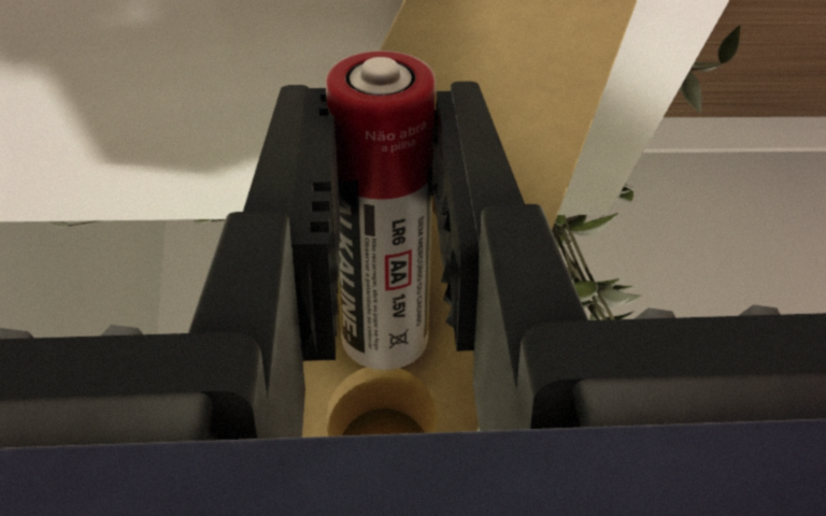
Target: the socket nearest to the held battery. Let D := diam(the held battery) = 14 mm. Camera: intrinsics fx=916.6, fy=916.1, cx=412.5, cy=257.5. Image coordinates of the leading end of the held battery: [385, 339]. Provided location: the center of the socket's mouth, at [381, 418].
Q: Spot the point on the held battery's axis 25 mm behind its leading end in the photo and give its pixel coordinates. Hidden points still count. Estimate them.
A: [382, 221]

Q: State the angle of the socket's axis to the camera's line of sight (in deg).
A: 13

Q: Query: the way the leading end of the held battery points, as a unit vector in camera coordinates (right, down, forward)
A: [-0.01, 0.75, 0.67]

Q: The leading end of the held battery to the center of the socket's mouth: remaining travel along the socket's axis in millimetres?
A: Hard to tell when looking along the axis: about 0 to 9 mm. A look from the side would help.

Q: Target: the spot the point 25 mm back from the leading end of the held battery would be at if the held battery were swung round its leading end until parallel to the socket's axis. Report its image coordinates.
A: [382, 284]

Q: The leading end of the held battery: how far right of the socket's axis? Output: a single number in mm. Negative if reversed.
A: 1.2

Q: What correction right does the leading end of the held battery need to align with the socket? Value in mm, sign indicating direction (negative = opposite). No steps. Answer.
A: -1.2

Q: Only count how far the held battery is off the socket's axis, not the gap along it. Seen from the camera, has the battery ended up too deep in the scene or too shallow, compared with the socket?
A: Too deep

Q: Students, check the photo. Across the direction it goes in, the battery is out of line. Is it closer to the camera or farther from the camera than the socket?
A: Farther

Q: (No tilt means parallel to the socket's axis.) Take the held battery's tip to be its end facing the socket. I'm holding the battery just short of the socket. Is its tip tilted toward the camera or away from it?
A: Toward the camera.

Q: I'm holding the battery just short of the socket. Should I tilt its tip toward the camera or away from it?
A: Away from the camera.
